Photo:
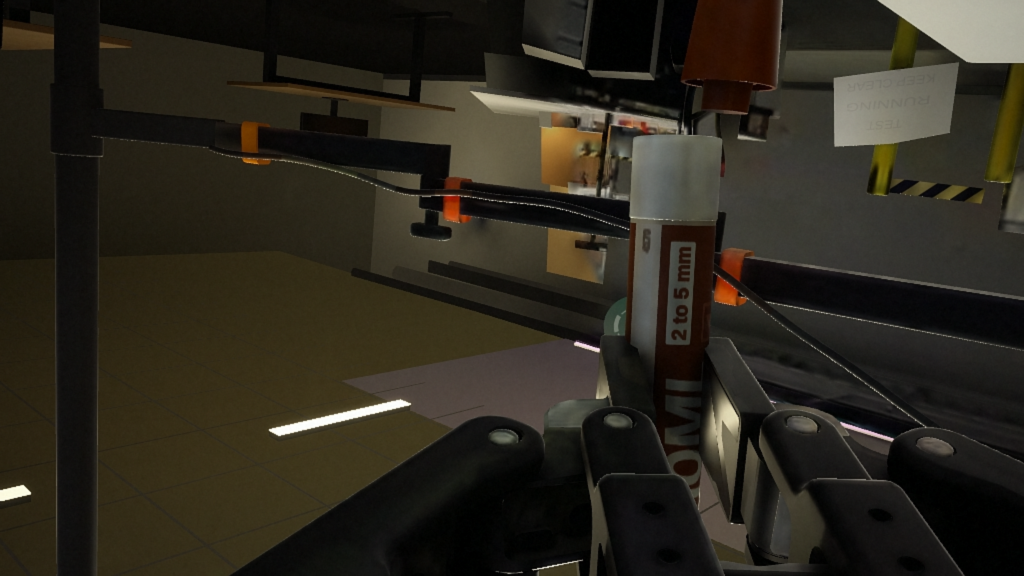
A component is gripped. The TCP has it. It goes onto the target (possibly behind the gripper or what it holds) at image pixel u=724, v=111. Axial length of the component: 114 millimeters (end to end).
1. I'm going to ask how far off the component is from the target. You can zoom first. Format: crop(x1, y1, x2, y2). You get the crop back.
crop(580, 40, 850, 310)
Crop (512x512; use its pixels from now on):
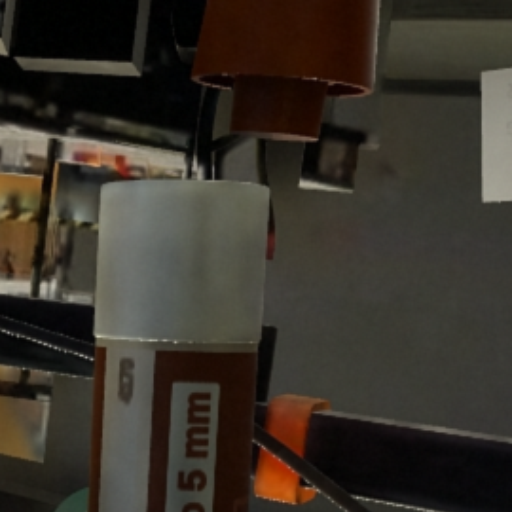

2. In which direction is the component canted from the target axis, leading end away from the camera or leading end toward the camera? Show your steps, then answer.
Leading end at (184, 185)
30 mm back along its center line: (169, 462)
If it were straight, that would be at (148, 459)
The difference has a component of 1.4 px toward the camera
At about 1.31 px/mm, that's 1.4 / 1.31 = 1.1 mm
Its back end leans asin(1.1 / 30) = 2° that way, so its leading end points away from the camera
So: Away

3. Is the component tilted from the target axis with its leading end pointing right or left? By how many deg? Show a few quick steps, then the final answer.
Leading end at (184, 185)
30 mm back along its center line: (169, 462)
If it were straight, that would be at (148, 459)
The difference has a component of 21.7 px right
At about 9.21 px/mm, that's 21.7 / 9.21 = 2.4 mm
Its back end leans asin(2.4 / 30) = 5° that way, so its leading end points left
So: 5° left

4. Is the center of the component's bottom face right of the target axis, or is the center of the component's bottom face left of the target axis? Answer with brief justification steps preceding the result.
Leading end at (184, 185), target at (273, 136)
Gap along the axis ≈ 5.9 mm
Pushed straight on, it lands at (192, 129)
Its miss has a component of 81.7 px left
Scale that way ≈ 9.63 px/mm
Offset = 81.7 / 9.63 = 8.5 mm
So: Left

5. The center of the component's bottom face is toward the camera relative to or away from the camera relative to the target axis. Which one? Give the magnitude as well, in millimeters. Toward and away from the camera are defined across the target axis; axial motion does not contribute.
Can't tell exactly from this view: probably between 9.0 mm toward and 2.0 mm away. A closer look or another angle would help.

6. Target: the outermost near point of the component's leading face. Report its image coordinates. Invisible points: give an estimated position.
(182, 179)

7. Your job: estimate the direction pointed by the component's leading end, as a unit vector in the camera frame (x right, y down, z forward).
[0.03, -0.99, -0.12]

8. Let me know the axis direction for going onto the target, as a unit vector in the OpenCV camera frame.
[0.10, -0.98, -0.17]

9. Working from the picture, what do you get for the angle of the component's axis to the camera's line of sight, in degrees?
86
